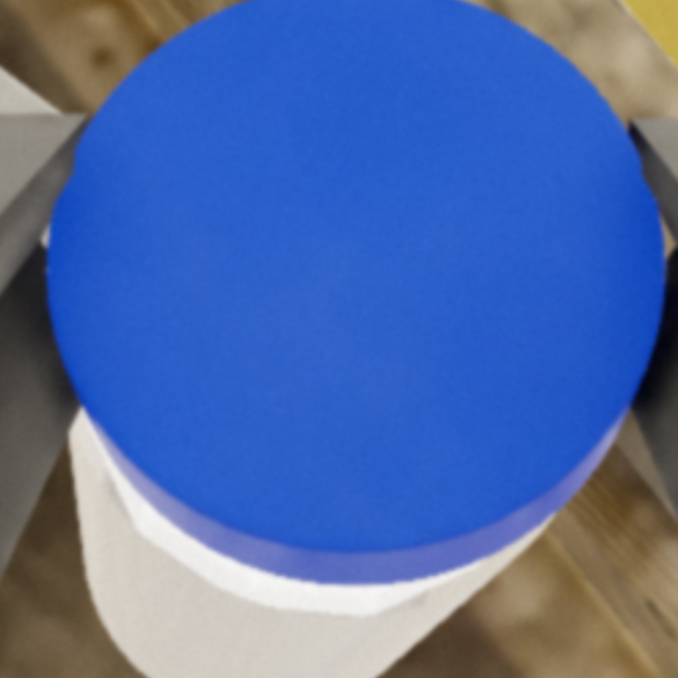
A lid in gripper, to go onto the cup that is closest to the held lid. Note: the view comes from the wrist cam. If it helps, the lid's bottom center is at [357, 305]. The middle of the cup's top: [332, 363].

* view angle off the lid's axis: 23°
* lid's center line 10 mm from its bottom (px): [356, 251]
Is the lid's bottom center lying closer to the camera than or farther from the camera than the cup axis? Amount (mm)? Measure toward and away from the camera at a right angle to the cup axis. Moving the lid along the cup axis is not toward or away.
farther, 2.8 mm
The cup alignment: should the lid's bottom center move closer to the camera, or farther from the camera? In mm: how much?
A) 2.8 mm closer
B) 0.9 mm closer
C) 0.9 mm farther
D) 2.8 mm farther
A
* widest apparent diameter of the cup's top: 479 px
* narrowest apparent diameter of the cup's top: 433 px
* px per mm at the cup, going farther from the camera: 11.1
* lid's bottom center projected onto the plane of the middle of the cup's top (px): [345, 334]
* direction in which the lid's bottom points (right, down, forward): [-0.01, 0.27, 0.96]
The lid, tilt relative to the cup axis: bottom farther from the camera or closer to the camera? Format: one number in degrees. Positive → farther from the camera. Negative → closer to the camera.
+6
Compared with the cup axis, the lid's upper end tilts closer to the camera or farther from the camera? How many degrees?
closer, 6°
